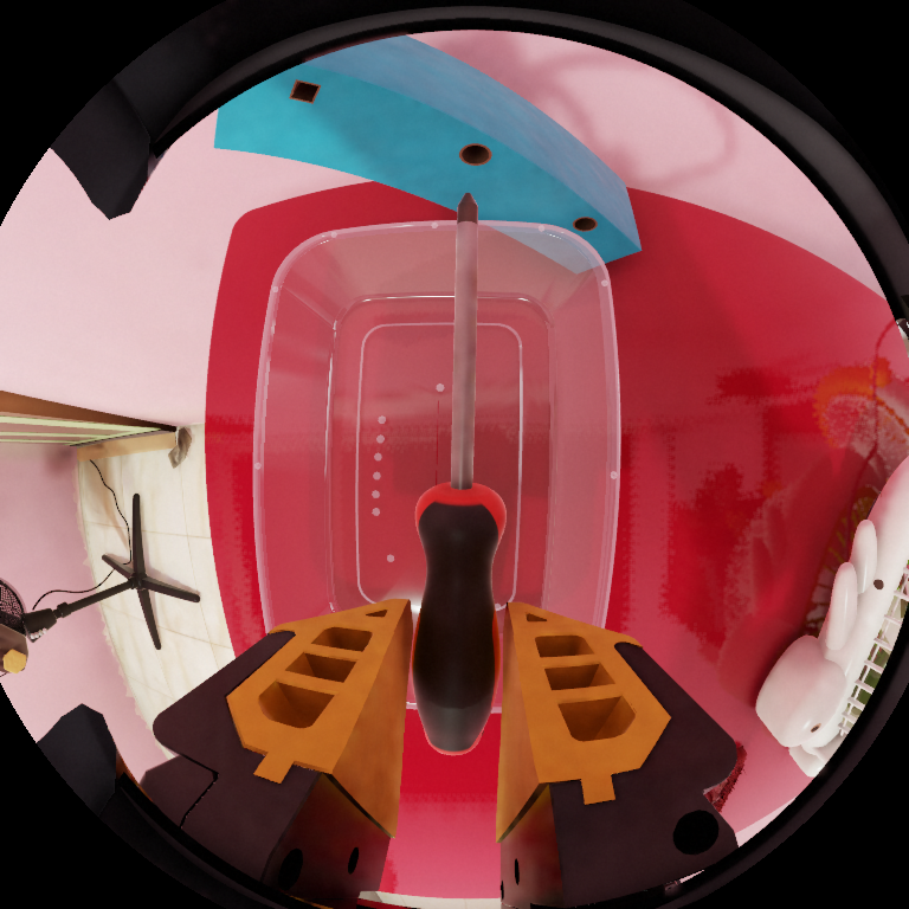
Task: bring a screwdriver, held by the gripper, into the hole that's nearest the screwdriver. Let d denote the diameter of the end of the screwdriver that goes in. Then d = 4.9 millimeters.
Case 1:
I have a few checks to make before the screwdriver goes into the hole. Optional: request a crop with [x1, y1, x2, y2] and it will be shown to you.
[340, 50, 600, 310]
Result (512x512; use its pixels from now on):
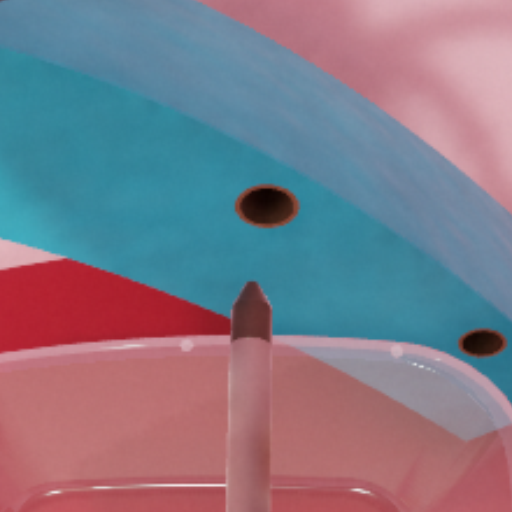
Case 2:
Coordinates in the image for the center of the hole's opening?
x=267, y=206
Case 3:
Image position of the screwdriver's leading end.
x=252, y=282
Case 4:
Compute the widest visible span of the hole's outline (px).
54 px
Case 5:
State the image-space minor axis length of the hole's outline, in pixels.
36 px
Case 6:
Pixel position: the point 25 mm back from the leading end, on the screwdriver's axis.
x=248, y=470
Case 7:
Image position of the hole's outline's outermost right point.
x=294, y=207
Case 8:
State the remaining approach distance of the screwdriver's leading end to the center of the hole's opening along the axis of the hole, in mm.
22.8 mm
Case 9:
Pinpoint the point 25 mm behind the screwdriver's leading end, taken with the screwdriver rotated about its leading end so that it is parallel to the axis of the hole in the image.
x=249, y=455
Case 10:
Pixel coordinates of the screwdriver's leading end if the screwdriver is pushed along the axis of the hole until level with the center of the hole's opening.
x=253, y=173
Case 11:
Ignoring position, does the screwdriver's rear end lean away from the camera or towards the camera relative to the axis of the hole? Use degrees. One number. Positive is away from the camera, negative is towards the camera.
10
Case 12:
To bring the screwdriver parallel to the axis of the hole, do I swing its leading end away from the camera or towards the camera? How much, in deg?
Away, 10°
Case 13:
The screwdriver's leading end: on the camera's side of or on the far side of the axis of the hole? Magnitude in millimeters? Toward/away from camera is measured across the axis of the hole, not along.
Camera's side, 6.6 mm
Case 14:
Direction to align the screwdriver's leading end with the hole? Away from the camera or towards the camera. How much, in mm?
Away, 6.6 mm
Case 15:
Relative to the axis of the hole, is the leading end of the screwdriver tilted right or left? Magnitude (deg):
0°
